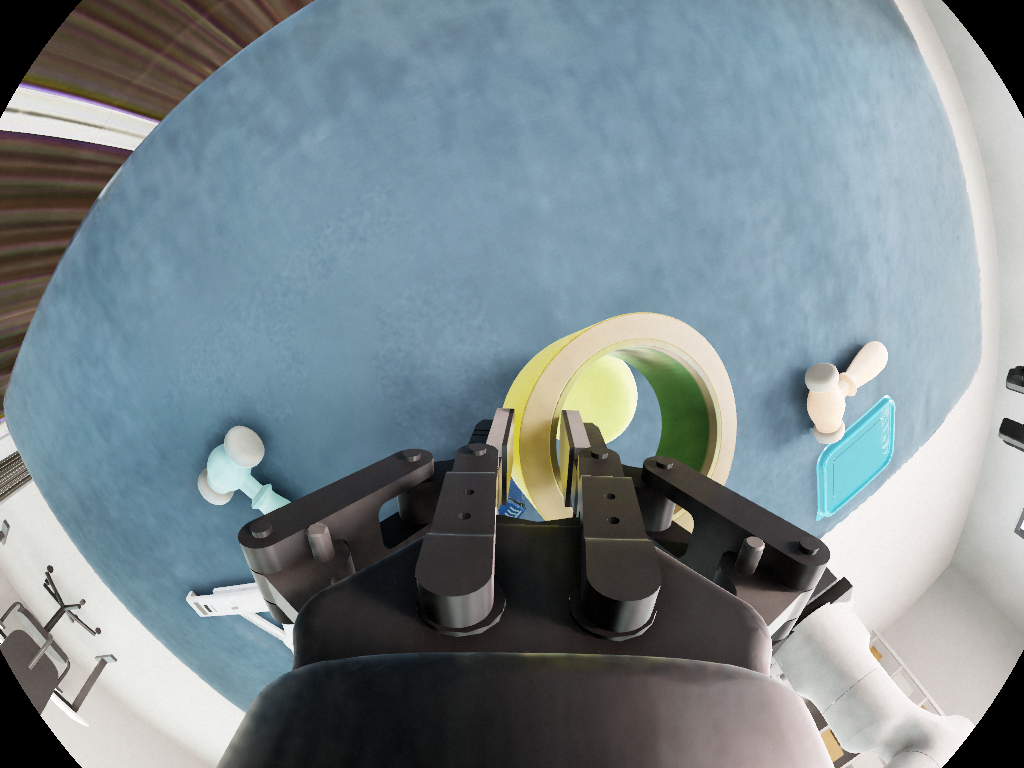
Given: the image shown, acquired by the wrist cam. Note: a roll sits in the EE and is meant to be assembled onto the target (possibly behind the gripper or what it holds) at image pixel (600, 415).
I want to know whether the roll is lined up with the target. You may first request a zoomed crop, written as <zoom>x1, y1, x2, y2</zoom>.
<zoom>420, 280, 710, 570</zoom>
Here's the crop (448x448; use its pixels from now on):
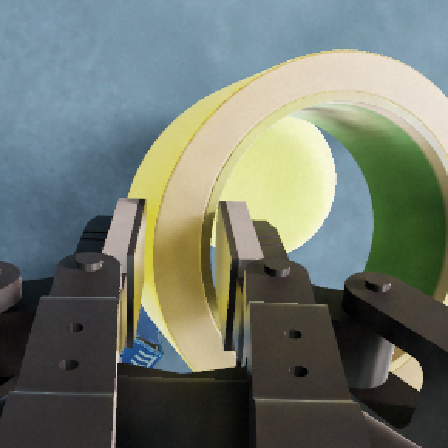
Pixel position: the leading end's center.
(277, 227)
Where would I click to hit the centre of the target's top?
(278, 209)
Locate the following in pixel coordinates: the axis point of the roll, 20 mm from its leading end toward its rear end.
(302, 233)
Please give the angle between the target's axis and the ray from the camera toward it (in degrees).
27.9
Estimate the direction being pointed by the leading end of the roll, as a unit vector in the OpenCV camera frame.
[-0.17, 0.01, 0.98]
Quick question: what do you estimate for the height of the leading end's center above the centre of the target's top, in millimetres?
17.1
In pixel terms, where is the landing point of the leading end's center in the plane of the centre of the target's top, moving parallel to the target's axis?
(264, 208)
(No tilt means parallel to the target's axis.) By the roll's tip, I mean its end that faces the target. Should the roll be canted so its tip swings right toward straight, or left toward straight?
Right
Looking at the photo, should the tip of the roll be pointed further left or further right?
It should be pointed further right.
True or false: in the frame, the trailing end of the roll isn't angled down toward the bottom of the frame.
True
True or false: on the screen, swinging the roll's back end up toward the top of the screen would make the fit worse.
True
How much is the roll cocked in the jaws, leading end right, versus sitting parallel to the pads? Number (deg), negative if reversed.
-13.1
